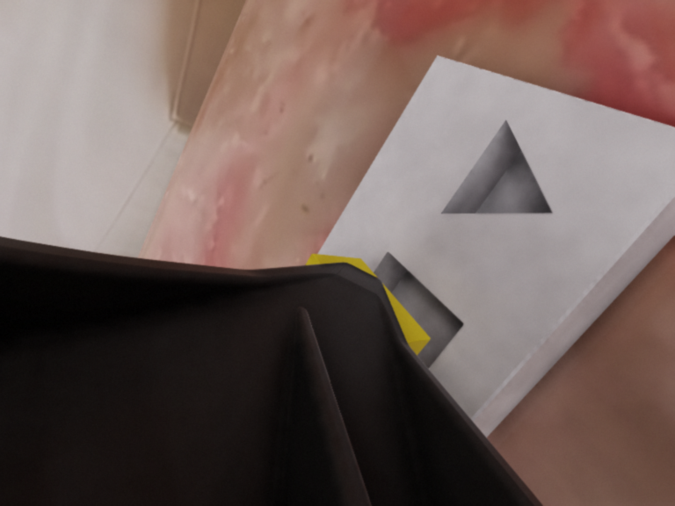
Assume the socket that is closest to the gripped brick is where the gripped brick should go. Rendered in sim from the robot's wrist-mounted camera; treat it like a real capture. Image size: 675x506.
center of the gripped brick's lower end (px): x=363, y=335
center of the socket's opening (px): x=389, y=328
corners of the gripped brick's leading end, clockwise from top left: x=360, y=257, x=431, y=338, x=365, y=416, x=312, y=332
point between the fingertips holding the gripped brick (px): x=325, y=316
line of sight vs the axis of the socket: 38 deg
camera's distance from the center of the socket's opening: 11.6 cm
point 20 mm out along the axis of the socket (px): x=341, y=323
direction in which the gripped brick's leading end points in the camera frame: [0.71, 0.08, 0.70]
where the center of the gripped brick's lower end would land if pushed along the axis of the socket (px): x=377, y=336

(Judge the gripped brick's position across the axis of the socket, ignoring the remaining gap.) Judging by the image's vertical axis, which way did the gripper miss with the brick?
Down

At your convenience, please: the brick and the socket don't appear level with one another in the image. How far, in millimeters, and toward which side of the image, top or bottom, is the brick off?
Toward the bottom, 3 mm

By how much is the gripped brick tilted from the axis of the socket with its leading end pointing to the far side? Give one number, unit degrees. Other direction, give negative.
1

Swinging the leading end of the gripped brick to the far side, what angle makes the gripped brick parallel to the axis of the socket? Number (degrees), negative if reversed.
-1

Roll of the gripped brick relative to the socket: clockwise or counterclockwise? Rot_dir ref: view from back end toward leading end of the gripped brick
clockwise

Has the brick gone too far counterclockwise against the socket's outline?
No

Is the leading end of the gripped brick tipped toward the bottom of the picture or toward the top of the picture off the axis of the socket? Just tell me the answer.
up

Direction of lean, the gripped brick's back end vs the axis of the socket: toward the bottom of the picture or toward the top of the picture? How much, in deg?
down, 7 deg

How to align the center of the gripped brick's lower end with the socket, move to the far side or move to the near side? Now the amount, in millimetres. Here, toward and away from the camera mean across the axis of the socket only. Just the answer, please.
near side, 4 mm

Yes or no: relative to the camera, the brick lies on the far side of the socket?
Yes
